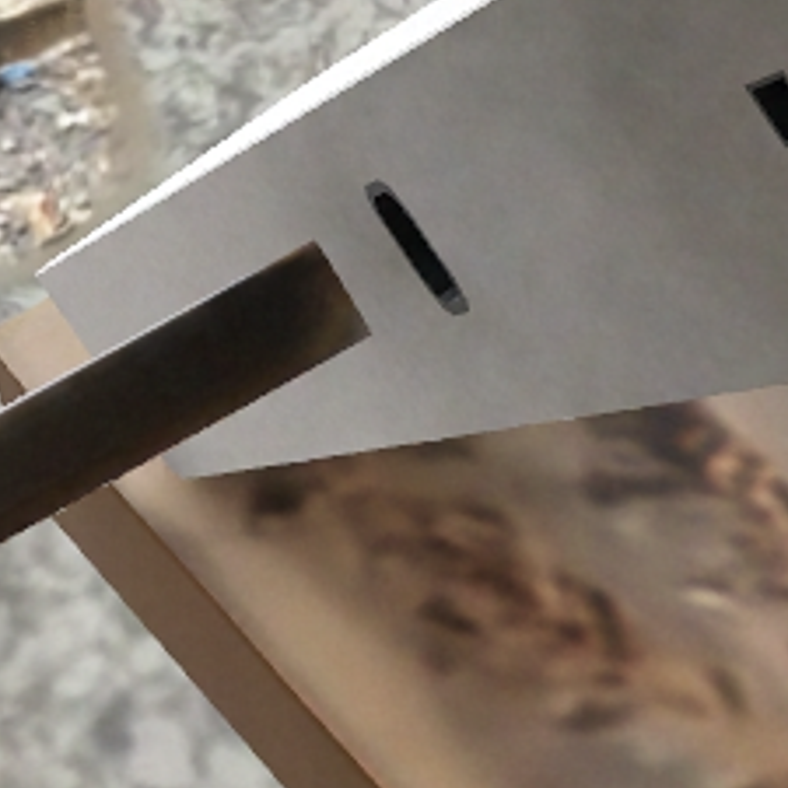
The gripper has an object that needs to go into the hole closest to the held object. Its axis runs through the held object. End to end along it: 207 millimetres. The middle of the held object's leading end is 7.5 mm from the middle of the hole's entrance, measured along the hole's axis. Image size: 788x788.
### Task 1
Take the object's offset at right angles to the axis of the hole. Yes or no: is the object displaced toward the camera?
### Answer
Yes
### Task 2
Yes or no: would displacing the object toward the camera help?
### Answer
No
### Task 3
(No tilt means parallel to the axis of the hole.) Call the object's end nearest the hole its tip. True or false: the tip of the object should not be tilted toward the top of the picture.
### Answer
False
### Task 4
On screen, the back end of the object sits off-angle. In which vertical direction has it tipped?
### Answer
Up
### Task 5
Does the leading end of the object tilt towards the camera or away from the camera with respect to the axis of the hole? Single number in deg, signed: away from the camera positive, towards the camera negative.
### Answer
5.6
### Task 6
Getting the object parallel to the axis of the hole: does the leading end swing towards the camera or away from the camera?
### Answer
towards
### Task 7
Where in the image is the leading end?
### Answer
(343,287)
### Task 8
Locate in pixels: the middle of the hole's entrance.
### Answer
(416,248)
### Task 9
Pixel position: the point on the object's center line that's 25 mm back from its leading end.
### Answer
(79,432)
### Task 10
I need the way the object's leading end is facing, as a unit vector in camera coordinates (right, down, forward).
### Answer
[0.83, -0.44, 0.35]
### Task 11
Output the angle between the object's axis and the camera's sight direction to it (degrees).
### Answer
64.8°
